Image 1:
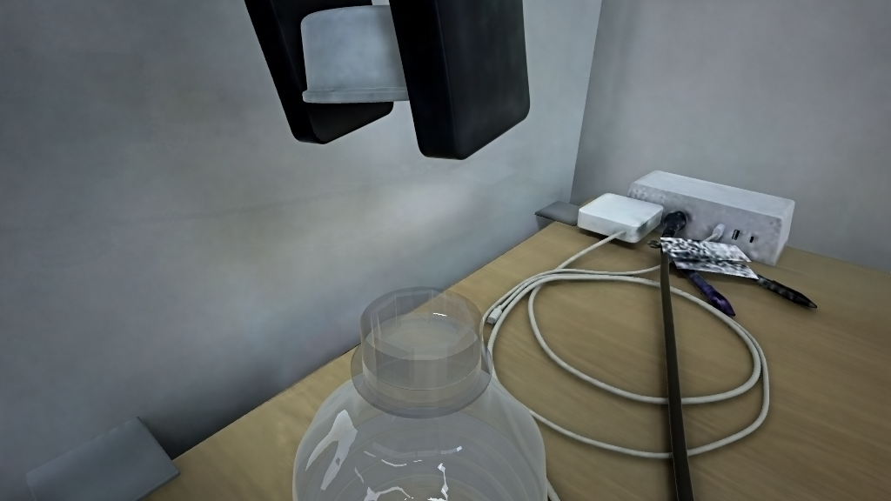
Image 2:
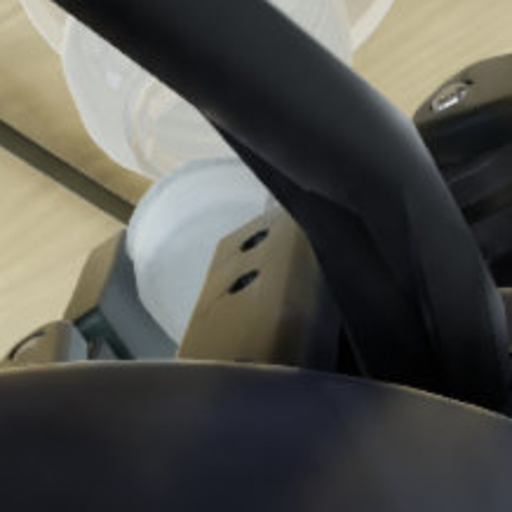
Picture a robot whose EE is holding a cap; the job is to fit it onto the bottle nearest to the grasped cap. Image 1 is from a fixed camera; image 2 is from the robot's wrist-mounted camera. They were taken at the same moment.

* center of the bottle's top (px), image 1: (422, 317)
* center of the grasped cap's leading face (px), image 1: (392, 97)
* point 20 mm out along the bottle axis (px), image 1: (421, 229)
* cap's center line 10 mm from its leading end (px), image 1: (387, 31)
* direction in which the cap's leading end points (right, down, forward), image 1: [0.04, 0.93, 0.36]
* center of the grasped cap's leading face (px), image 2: (223, 242)
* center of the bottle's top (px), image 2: (201, 143)
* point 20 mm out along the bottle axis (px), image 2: (197, 193)
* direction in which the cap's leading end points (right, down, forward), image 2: [-0.08, -0.43, 0.90]
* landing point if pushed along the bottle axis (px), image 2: (226, 124)
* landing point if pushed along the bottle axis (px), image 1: (399, 308)

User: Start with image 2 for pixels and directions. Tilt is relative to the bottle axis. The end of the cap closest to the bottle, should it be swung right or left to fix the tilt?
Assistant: It should be swung right.

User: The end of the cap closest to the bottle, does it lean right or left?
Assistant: It leans left.

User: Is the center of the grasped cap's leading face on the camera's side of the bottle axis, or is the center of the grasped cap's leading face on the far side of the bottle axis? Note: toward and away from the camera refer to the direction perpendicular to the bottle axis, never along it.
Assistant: camera's side

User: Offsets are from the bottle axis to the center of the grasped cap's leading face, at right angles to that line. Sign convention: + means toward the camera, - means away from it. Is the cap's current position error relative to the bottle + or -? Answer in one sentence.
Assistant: The error is +.

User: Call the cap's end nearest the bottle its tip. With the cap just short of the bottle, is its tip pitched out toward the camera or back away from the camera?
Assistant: Back away from the camera

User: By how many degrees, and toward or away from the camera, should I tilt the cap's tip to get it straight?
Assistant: 2 degrees, toward the camera.
